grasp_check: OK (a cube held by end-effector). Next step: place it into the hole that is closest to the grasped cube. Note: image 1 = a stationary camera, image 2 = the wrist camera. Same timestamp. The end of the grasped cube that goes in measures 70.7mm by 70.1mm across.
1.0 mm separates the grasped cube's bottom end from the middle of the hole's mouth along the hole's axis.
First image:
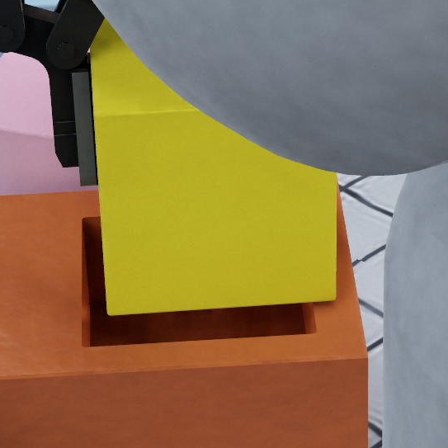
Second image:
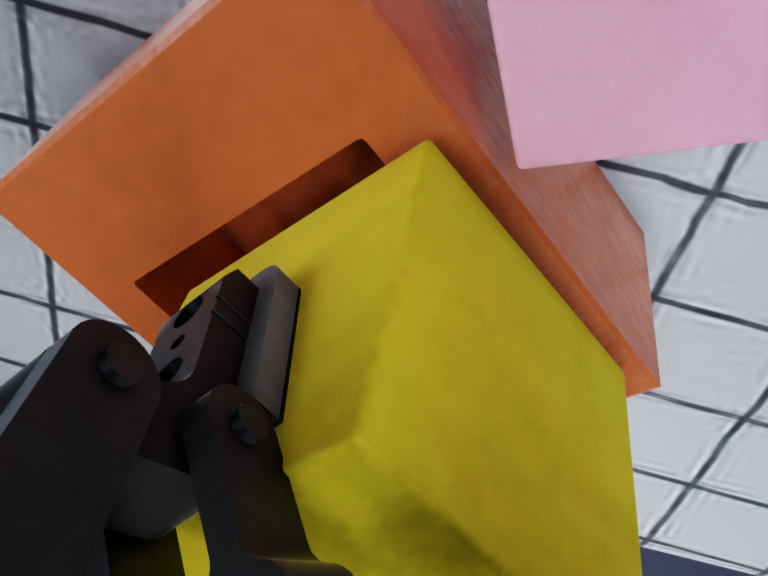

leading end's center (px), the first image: (214, 246)
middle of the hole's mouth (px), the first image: (194, 273)
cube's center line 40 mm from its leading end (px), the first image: (209, 139)
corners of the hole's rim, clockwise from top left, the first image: (81, 217), (298, 204), (317, 333), (81, 347)
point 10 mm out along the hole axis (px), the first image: (193, 246)
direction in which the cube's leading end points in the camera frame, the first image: [0.05, 0.81, 0.59]
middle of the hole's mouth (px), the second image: (342, 327)
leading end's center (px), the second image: (402, 330)
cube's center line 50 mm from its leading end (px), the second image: (360, 521)
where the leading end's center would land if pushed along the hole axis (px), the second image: (403, 327)
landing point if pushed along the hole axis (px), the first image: (214, 248)

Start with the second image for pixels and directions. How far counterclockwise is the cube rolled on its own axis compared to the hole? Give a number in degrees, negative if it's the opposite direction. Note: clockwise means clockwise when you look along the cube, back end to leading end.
1.4

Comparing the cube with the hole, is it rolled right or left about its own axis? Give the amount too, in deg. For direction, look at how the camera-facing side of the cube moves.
left, 1.4°

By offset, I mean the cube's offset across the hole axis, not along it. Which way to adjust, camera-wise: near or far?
Far.

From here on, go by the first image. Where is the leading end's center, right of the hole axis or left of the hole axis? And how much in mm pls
right, 7 mm

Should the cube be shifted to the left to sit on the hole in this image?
Yes
